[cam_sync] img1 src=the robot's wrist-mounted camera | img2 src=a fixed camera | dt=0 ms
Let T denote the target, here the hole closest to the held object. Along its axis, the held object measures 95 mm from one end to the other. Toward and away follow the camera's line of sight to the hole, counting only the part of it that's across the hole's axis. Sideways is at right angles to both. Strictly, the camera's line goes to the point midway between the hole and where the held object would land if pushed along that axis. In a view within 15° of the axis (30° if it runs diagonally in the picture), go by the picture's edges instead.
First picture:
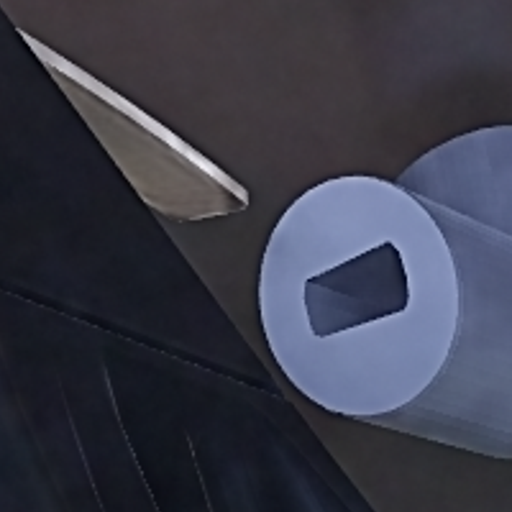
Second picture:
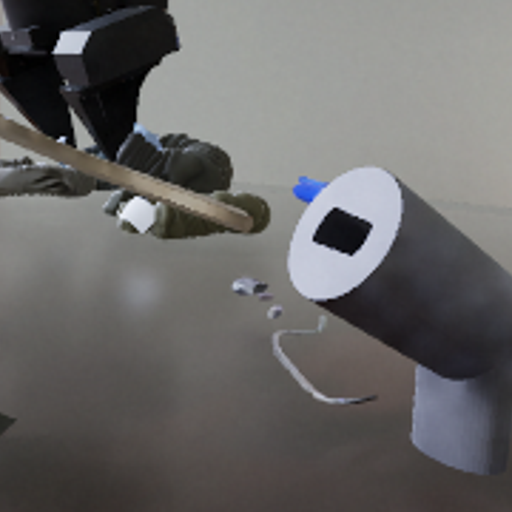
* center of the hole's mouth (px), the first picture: (355, 292)
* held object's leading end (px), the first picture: (222, 210)
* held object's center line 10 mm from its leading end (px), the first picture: (148, 163)
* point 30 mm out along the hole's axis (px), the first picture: (150, 218)
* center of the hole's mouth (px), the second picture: (342, 231)
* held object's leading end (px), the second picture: (251, 224)
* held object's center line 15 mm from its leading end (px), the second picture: (118, 169)
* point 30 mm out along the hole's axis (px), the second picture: (126, 82)
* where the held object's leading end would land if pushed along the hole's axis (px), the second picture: (335, 277)
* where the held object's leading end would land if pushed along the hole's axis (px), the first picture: (302, 240)
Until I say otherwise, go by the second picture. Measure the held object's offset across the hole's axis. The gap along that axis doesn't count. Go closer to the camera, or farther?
Farther.
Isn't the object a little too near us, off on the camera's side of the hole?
Yes
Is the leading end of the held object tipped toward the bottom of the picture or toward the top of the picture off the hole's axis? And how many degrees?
8.4° up
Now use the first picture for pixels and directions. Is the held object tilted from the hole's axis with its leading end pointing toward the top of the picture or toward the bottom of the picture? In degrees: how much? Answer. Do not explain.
6.8° down
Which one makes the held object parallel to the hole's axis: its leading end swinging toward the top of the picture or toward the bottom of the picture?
up
